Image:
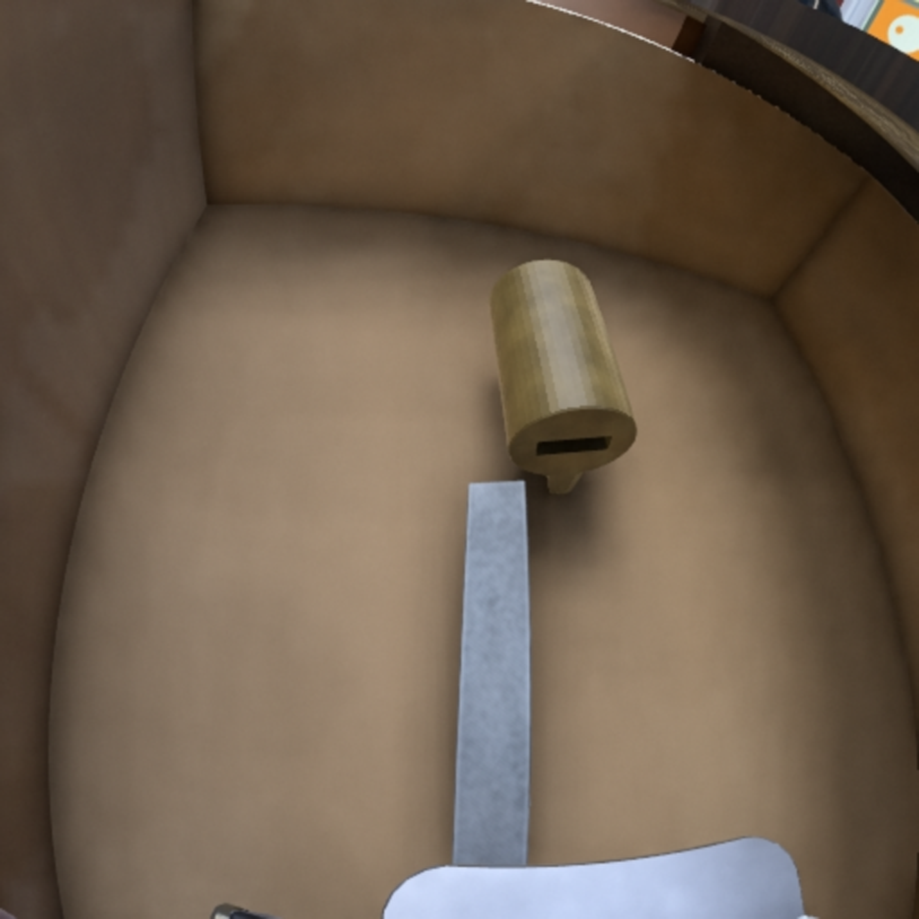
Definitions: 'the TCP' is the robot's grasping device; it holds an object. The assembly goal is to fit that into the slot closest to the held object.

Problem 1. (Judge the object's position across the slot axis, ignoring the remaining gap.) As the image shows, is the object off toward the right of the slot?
No
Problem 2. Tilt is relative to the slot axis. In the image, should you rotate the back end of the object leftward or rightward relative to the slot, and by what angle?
Rightward, 5°
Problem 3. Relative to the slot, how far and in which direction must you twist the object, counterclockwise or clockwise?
Twist it 6° clockwise.
